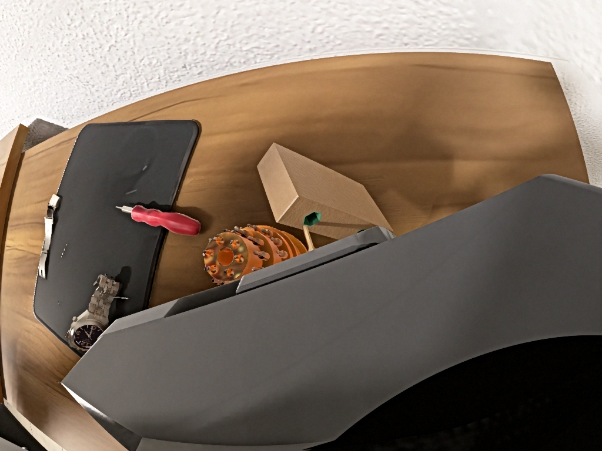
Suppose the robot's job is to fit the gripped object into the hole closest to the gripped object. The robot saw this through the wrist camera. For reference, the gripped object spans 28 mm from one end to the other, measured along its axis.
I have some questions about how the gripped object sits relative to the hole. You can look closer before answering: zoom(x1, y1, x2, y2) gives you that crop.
zoom(250, 170, 350, 270)
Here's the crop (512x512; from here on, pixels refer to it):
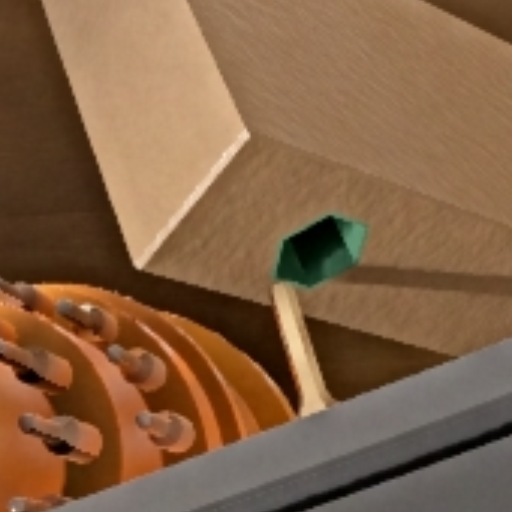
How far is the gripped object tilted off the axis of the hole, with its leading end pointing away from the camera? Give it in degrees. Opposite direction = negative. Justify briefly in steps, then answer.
If it were straight, the gripped object would be seen about 52° from end-on
It's seen about 72° from end-on
Its back end leans 72 - 52 = 20° farther from the camera, so its leading end points closer to the camera
Answer: -20
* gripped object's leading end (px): [278, 282]
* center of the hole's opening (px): [320, 251]
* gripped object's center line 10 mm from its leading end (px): [315, 402]
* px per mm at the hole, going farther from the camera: 8.0
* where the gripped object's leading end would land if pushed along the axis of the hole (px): [272, 269]
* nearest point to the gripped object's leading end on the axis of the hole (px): [326, 264]
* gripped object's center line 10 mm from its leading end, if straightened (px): [321, 380]
